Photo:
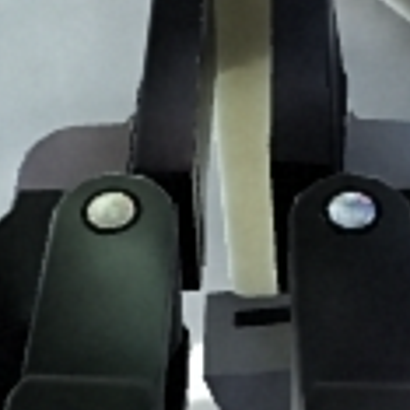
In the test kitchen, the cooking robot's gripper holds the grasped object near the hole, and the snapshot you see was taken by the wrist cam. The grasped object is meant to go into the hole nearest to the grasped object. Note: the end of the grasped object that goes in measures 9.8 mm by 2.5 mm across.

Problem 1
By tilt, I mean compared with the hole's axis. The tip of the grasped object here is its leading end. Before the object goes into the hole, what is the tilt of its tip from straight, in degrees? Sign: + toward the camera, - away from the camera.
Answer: -4°
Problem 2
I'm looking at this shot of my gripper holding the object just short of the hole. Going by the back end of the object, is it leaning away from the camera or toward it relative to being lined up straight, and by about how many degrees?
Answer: Toward the camera, 4°
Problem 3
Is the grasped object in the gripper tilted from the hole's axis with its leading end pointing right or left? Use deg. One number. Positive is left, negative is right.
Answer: 11
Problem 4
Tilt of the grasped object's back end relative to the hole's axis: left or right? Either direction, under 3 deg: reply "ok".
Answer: Right
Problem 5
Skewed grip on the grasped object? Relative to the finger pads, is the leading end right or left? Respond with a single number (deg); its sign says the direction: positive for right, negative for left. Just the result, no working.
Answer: 0
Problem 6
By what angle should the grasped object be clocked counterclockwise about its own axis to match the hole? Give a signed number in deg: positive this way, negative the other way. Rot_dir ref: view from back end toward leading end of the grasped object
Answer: -2
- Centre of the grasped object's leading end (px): (258, 291)
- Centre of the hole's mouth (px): (263, 316)
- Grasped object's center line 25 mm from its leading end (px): (255, 205)
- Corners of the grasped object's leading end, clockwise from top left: (232, 285), (283, 284), (283, 297), (232, 298)
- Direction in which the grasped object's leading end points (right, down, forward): [0.06, 0.67, 0.74]
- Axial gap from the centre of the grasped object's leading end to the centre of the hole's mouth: 4 mm
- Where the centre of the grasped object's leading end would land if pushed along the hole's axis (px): (263, 303)
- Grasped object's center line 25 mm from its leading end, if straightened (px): (221, 208)
